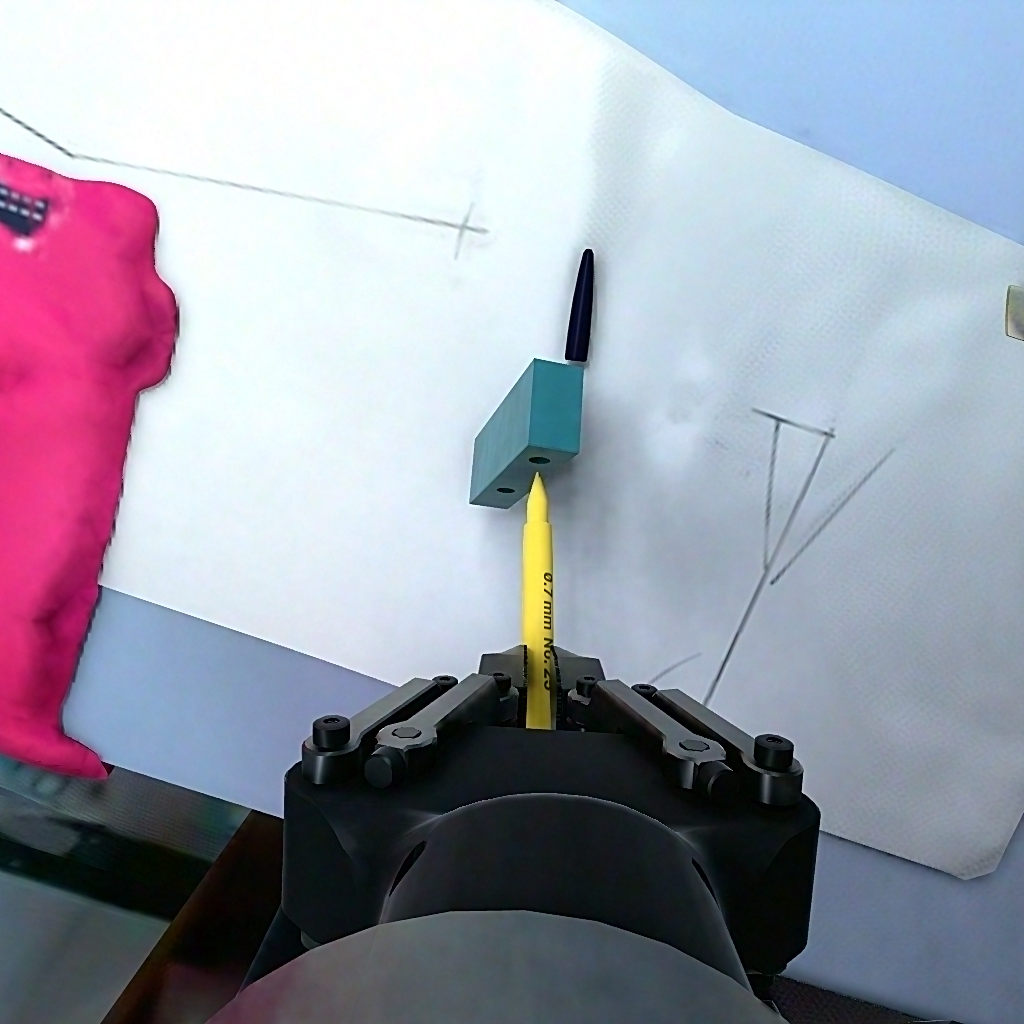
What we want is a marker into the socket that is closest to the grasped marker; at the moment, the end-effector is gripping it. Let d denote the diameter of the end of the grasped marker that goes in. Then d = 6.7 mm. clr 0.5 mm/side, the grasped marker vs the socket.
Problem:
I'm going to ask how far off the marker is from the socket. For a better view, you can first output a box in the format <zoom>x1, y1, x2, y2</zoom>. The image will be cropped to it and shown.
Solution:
<zoom>470, 430, 600, 560</zoom>
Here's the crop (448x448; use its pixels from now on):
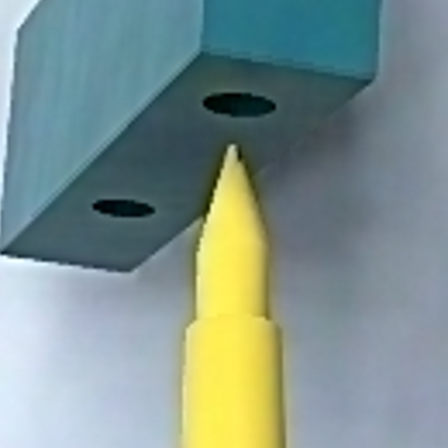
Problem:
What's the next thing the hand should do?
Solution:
Swing the marker's rear end 3 degrees left and 10 degrees to the far side, pivoting on its leading end. Shift the marker 6.2 mm to the near side. Then push it straight in.
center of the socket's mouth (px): (239, 105)
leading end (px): (233, 143)
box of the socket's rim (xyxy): [202, 93, 276, 116]
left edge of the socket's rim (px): (202, 102)
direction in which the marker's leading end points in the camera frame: [0.01, -0.92, 0.40]
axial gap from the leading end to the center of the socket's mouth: 2.4 mm
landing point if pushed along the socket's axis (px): (235, 122)
